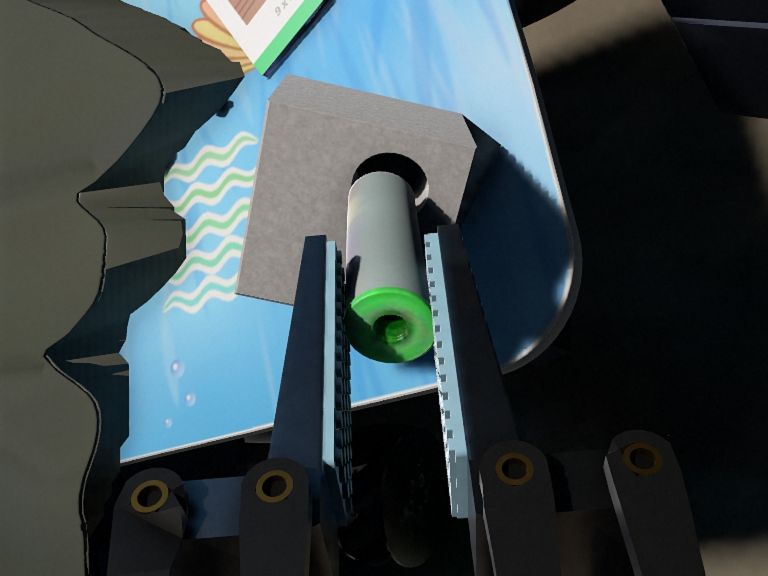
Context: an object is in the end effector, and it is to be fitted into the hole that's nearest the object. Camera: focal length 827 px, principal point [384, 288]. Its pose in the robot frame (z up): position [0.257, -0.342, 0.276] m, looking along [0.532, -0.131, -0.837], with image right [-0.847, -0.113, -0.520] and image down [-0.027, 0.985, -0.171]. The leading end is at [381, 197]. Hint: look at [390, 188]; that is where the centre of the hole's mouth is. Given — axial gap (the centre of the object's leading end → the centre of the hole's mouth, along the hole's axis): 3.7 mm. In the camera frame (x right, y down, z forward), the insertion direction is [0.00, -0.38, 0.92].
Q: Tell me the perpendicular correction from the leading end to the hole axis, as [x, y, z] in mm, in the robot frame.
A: [-2.4, -1.8, -0.5]
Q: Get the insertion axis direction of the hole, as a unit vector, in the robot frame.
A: [0.50, -0.50, -0.71]
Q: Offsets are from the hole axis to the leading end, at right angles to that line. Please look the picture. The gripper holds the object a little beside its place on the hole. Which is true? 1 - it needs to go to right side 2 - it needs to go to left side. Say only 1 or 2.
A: 1
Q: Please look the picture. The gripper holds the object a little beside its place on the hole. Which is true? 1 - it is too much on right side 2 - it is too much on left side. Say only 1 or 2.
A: 2
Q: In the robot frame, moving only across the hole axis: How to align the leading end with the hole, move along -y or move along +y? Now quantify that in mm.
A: -y, 2 mm
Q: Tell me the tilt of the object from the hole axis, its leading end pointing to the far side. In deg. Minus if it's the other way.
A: -8.4
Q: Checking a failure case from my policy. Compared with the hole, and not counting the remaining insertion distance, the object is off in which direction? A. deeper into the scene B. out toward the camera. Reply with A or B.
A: A
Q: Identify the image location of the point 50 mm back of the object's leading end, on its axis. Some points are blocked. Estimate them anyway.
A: [385, 286]
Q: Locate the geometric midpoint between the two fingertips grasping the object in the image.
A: [386, 278]
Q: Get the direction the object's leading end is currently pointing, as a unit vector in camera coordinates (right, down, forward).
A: [-0.02, -0.51, 0.86]
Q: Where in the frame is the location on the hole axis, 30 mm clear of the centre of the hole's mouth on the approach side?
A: [390, 219]
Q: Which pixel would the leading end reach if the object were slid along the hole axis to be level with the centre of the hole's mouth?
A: [381, 194]
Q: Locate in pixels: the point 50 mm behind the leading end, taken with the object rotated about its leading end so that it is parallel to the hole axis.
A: [381, 258]
